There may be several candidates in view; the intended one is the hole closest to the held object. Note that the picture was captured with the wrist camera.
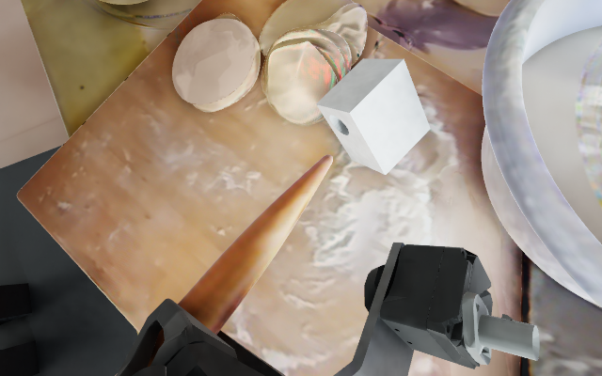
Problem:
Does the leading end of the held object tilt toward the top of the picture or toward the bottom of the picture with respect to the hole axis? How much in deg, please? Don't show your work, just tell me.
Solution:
up, 5°
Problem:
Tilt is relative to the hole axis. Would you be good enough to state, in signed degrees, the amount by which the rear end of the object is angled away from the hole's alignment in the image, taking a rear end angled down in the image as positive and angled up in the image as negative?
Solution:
+5°
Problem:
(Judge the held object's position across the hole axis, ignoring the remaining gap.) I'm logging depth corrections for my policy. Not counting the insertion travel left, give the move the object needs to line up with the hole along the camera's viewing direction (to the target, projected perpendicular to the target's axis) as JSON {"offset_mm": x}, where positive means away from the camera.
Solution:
{"offset_mm": 4.0}
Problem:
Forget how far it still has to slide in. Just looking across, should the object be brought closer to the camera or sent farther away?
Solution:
farther away
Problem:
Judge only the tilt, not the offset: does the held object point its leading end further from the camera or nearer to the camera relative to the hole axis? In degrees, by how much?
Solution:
further, 10°
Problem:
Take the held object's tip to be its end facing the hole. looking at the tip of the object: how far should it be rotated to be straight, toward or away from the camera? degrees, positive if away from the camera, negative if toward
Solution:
-10°
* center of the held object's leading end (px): [330, 156]
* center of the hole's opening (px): [339, 125]
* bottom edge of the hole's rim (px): [348, 134]
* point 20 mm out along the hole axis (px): [317, 146]
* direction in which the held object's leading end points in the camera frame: [0.61, -0.74, 0.28]
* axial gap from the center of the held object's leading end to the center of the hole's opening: 19.6 mm
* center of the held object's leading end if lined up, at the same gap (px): [318, 145]
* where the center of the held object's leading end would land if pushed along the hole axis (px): [351, 135]
